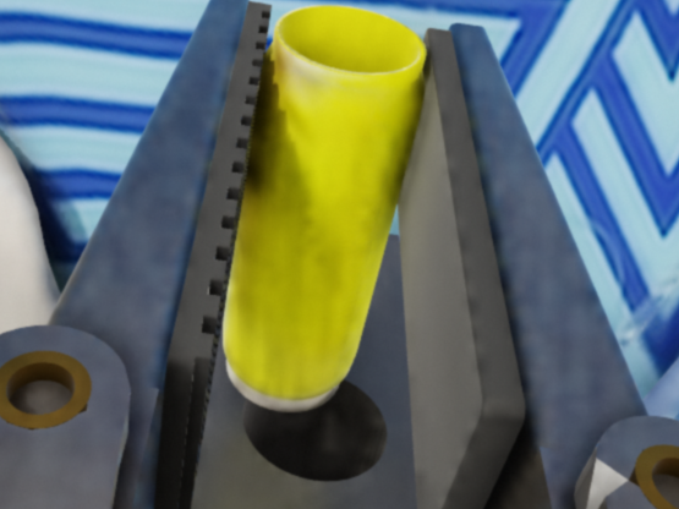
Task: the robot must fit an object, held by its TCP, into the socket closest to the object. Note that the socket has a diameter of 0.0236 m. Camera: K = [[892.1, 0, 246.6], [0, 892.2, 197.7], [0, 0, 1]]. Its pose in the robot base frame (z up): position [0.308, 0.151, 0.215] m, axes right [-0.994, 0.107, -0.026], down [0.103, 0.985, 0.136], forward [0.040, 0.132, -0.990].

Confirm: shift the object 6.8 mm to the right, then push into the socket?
No. Tilt the object's rear end 4° away from the viewer, pivoting on its leading end. Then make that move, and guide it straight in.
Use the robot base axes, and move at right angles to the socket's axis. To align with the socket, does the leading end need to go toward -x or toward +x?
-x
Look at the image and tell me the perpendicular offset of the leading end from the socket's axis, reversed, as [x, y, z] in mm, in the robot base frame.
[-6.3, 2.2, 1.2]
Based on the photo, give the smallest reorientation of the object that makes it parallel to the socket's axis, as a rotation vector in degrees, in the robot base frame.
[4, -1, 0]
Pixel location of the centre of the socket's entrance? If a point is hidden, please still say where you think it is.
[315, 421]
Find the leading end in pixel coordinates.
[283, 366]
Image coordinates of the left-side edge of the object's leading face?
[227, 352]
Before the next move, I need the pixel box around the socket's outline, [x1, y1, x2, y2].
[242, 369, 387, 481]
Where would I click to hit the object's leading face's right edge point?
[340, 380]
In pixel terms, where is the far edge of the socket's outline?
[324, 372]
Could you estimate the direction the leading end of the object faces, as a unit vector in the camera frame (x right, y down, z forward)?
[-0.11, 0.80, 0.59]
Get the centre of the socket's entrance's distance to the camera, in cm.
14.9 cm
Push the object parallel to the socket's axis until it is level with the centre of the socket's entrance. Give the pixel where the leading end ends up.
[274, 409]
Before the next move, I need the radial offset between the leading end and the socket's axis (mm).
6.8 mm
